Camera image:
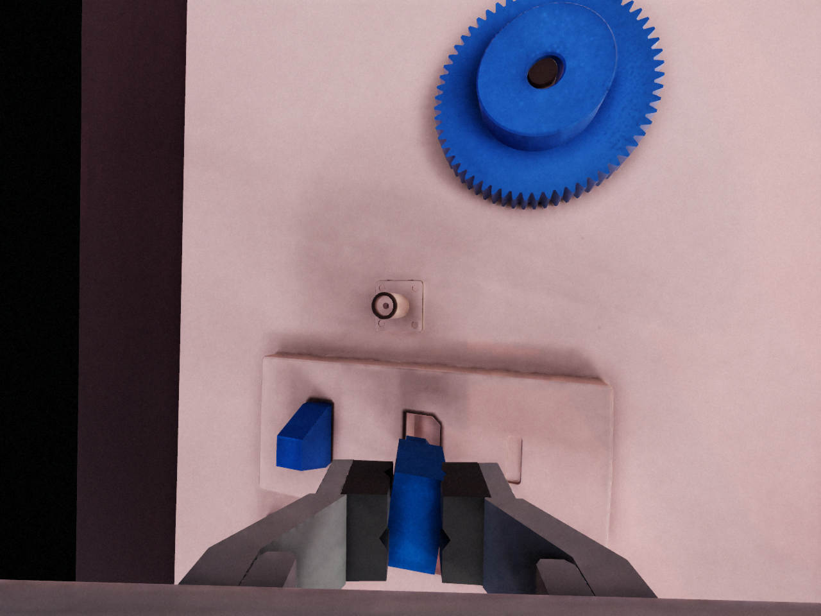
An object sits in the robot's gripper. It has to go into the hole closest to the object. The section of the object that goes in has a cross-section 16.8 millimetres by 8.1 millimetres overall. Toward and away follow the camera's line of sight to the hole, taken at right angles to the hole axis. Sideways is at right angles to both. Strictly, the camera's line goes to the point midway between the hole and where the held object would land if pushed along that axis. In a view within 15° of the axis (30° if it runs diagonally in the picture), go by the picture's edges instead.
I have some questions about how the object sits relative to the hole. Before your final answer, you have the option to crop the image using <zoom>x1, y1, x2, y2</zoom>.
<zoom>290, 370, 490, 570</zoom>
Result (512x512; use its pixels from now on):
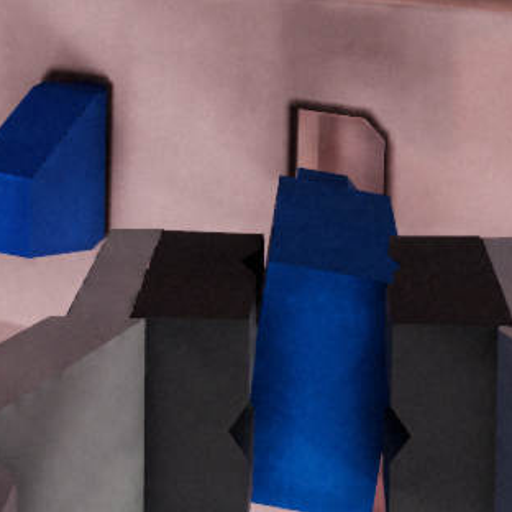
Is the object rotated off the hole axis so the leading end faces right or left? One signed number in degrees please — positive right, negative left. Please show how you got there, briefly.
Leading end at [319, 243]
20 mm back along its center line: [317, 353]
If it were straight, that would be at [263, 342]
The difference has a component of 53.4 px right
At about 11.38 px/mm, that's 53.4 / 11.38 = 4.7 mm
Its back end leans asin(4.7 / 20) = 14° that way, so its leading end points left
So: -14
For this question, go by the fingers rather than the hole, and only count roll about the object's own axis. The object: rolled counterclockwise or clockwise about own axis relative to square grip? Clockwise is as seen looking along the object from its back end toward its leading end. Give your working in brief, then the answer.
Across its leading end, its midline runs from [285, 237] to [353, 249]
Square in the fingers, that would run from [285, 242] to [353, 244]
So it's rolled about 9° clockwise
So: Clockwise
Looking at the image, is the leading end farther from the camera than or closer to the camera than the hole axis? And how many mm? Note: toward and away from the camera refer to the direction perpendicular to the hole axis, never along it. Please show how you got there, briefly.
Leading end at [319, 243], hole at [338, 193]
Gap along the axis ≈ 9.5 mm
Pushed straight in, it lands at [339, 208]
Its miss has a component of 11.2 px farther from the camera
Scale that way ≈ 7.51 px/mm
Offset = 11.2 / 7.51 = 1.5 mm
So: Farther, 1.5 mm
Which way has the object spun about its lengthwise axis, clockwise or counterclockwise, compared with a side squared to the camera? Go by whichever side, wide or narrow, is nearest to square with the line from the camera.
Clockwise
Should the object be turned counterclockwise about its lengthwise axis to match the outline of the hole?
Yes
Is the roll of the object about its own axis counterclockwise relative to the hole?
No
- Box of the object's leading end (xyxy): [275, 167, 360, 314]
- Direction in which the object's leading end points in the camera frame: [0.02, -0.03, 1.00]
